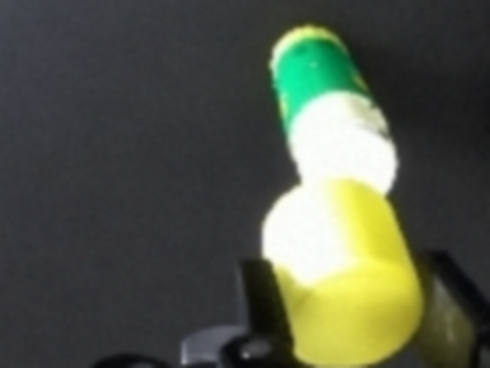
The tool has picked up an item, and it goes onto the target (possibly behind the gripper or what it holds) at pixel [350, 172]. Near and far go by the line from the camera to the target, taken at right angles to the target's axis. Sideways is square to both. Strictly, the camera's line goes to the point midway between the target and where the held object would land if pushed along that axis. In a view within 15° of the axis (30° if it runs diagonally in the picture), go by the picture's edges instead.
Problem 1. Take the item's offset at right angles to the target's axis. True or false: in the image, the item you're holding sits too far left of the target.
True

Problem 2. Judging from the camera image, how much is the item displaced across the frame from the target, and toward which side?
9.5 mm toward the left

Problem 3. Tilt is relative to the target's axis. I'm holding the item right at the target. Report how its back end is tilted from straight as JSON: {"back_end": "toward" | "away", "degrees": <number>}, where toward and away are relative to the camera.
{"back_end": "away", "degrees": 10.3}

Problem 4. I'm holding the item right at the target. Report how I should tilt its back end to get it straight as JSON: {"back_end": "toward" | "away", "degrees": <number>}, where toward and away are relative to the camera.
{"back_end": "toward", "degrees": 10.3}

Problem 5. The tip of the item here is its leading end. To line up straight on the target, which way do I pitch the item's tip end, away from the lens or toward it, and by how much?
Away from the lens, 10.3°
